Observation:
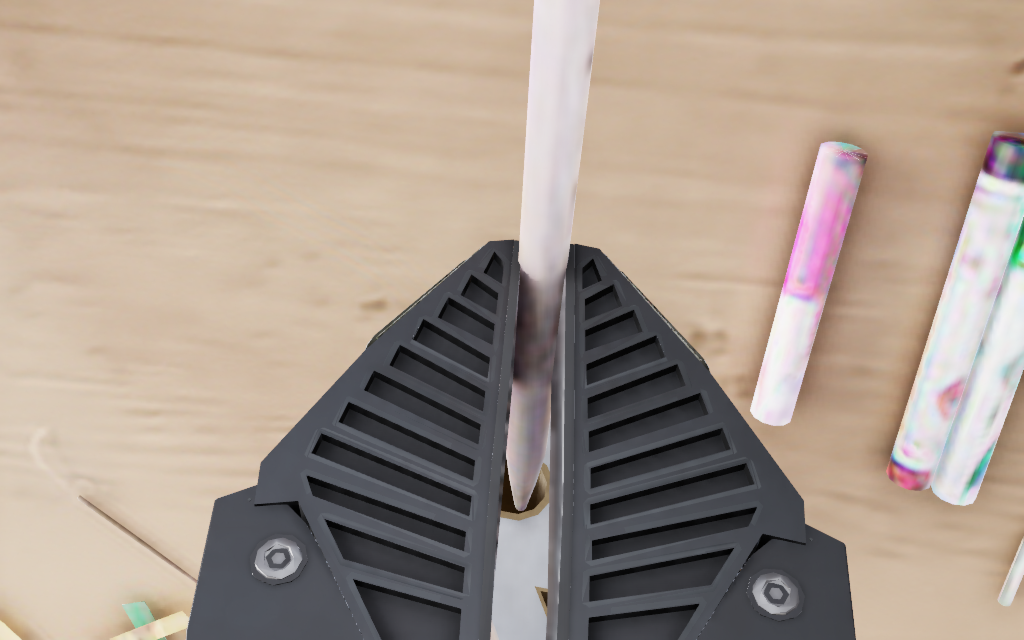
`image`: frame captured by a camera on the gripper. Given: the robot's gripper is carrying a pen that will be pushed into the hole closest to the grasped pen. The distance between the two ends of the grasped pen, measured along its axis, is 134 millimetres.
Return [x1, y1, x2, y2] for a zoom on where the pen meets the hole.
[420, 390, 640, 610]
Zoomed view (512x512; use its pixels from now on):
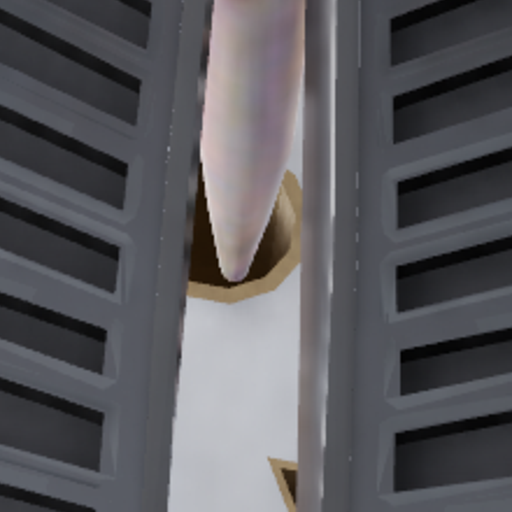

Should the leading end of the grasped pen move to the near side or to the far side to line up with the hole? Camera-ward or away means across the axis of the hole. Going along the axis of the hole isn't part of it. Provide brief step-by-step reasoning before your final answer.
Leading end at (234, 269), hole at (222, 220)
Gap along the axis ≈ 3.5 mm
Pushed straight in, it lands at (232, 288)
Its miss has a component of 66.5 px to the near side
Scale that way ≈ 11.43 px/mm
Offset = 66.5 / 11.43 = 5.8 mm
Answer: far side

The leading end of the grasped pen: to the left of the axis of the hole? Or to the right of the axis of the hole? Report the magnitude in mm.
1.4 mm right

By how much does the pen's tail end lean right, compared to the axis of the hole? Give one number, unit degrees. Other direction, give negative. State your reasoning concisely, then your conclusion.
Leading end at (234, 269)
30 mm back along its center line: (252, 80)
If it were straight, that would be at (257, 78)
The difference has a component of 4.6 px left
At about 14.68 px/mm, that's 4.6 / 14.68 = 0.3 mm
Its tail end leans asin(0.3 / 30) = 1° that way, so its leading end points right
Answer: -1

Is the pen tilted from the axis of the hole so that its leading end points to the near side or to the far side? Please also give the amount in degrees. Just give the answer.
0°
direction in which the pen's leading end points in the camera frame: [-0.03, 0.57, 0.82]
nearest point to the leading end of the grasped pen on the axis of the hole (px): (224, 200)
